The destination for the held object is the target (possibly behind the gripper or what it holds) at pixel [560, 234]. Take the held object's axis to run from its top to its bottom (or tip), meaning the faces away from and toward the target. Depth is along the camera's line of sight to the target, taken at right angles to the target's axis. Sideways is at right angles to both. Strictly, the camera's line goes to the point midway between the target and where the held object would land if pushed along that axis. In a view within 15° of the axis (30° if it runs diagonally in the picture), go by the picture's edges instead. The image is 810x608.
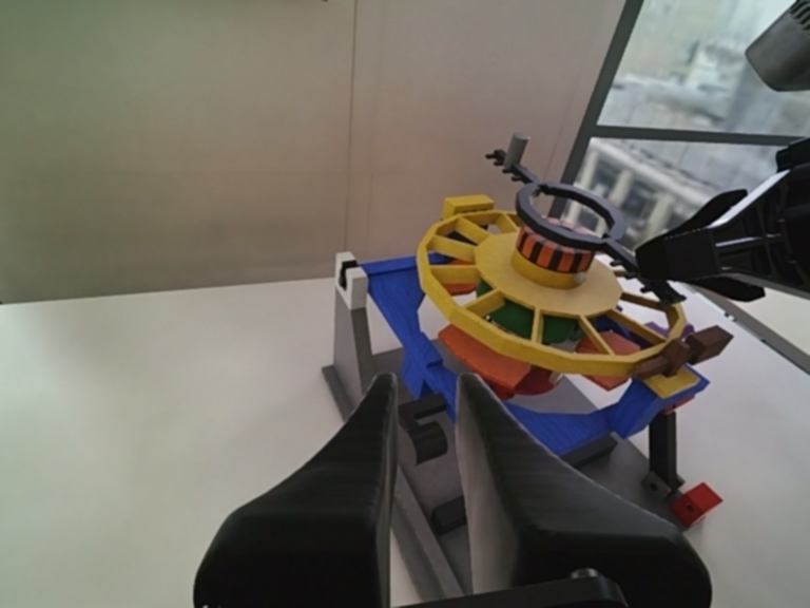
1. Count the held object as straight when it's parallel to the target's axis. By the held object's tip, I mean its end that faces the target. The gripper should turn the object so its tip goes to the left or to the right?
So the tip goes to the right.

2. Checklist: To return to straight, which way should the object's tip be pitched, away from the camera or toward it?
The tip should be pitched 6° toward the camera.

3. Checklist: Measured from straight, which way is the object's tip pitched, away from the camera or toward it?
The tip is pitched 6° away from the camera.
